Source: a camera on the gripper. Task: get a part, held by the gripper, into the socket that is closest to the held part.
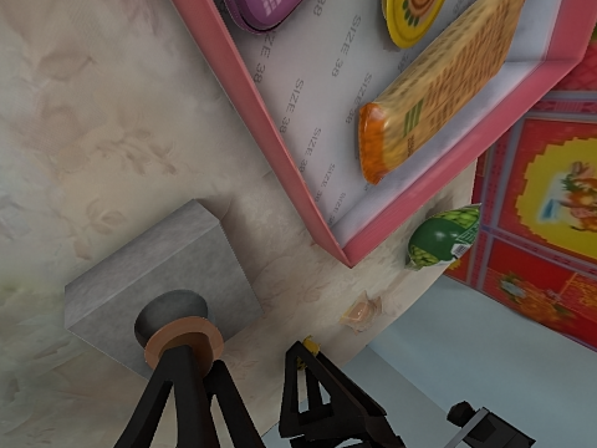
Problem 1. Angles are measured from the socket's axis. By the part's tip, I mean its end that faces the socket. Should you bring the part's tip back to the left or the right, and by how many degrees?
The left, 3°
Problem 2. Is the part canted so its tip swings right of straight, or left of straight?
Right
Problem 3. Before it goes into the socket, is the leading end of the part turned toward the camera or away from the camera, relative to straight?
toward
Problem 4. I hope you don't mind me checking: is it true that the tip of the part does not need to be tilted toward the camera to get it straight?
Yes
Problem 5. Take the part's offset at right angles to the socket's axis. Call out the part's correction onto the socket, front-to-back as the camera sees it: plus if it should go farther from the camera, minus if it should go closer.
-9 mm
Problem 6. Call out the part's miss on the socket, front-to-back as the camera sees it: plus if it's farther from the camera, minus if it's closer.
+9 mm
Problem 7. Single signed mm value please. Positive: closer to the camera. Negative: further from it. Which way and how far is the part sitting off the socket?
-9
